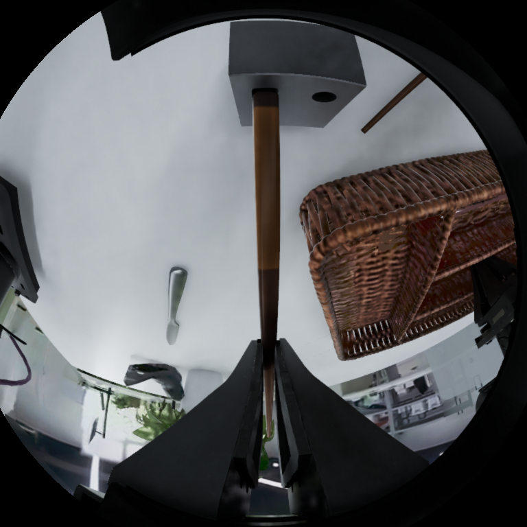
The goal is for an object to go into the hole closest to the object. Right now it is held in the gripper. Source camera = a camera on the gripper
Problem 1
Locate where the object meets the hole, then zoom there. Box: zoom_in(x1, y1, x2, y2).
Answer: zoom_in(220, 40, 340, 160)
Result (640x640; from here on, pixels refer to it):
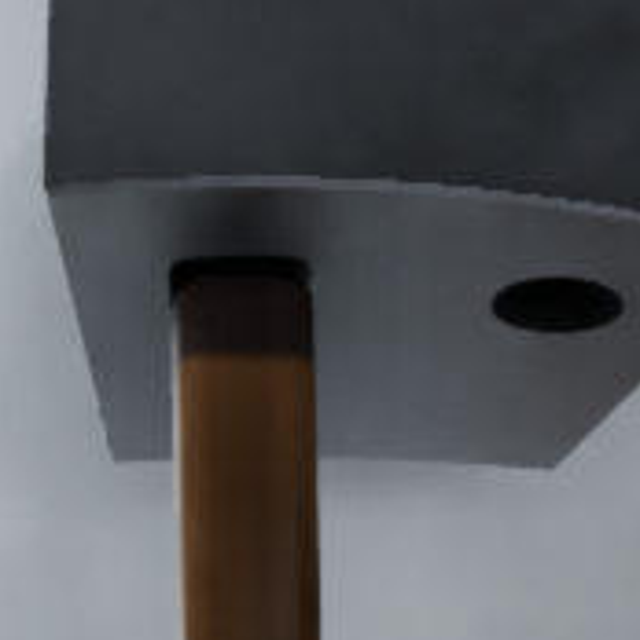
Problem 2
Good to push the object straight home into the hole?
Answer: Not yet. Tilt the object's back end 6° toward the camera, pivoting on its leading end. Turn it 5° counterclockwise, as seen from its back end. Move the object 2.3 mm away from the camera. Then slide it straight in.
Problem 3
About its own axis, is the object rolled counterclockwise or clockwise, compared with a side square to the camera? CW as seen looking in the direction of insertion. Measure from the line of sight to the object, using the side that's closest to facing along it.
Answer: clockwise
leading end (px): [240, 295]
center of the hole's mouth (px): [239, 287]
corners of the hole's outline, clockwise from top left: [167, 257], [315, 256], [303, 316], [170, 318]
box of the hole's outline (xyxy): [167, 256, 315, 318]
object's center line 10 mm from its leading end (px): [243, 449]
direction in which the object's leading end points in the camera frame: [-0.02, -0.91, -0.41]
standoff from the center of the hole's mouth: 1.8 mm
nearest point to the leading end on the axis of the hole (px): [240, 312]
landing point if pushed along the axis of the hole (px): [239, 270]
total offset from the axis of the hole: 2.3 mm
